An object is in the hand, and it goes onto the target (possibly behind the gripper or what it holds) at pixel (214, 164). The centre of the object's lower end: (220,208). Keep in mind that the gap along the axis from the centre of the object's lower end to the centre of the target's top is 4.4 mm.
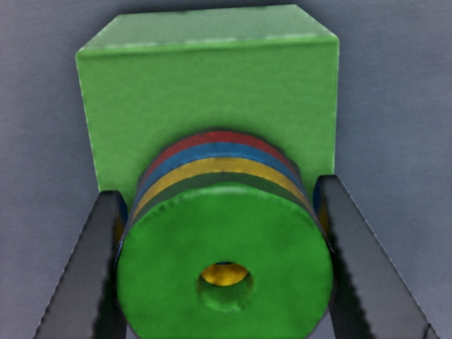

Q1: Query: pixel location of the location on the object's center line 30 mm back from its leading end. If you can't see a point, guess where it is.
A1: (223,278)

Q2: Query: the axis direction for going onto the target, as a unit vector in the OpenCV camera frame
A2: [-0.03, -0.42, 0.91]

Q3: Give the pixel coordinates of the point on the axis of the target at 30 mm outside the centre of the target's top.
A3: (216,227)

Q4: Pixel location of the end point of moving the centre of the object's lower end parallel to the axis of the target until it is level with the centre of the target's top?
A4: (219,200)

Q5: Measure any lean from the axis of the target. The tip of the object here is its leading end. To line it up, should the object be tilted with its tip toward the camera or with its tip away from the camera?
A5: Tilt it 2° with its tip toward the camera.

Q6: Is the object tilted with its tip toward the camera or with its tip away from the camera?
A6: It's tilted 2° with its tip away from the camera.

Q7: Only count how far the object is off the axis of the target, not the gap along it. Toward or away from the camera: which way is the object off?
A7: Away from the camera

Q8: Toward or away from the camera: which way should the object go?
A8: Toward the camera

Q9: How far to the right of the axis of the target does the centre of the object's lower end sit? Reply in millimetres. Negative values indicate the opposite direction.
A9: 1.0

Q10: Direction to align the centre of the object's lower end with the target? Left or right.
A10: Left
